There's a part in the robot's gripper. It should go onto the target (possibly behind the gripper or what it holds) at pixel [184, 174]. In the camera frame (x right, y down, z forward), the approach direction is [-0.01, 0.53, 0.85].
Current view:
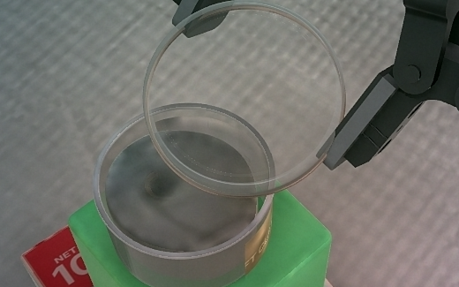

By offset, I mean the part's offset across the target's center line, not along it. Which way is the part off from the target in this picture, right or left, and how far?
Right, 20.9 mm

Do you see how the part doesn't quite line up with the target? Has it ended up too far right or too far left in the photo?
It's ended up too far right.

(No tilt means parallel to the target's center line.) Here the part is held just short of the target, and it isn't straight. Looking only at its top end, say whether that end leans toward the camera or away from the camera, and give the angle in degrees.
Toward the camera, 18.6°

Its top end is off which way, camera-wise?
Toward the camera.

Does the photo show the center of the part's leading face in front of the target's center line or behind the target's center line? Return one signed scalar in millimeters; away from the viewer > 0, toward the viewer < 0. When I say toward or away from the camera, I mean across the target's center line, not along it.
14.5

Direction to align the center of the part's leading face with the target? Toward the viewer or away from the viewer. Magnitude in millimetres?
14.5 mm toward

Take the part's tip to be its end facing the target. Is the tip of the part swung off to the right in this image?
Yes.
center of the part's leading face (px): (244, 99)
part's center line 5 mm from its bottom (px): (243, 94)
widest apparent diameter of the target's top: 185 px
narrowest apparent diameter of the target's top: 156 px
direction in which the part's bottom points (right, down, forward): [0.04, 0.22, 0.97]

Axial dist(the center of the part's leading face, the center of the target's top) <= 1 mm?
no
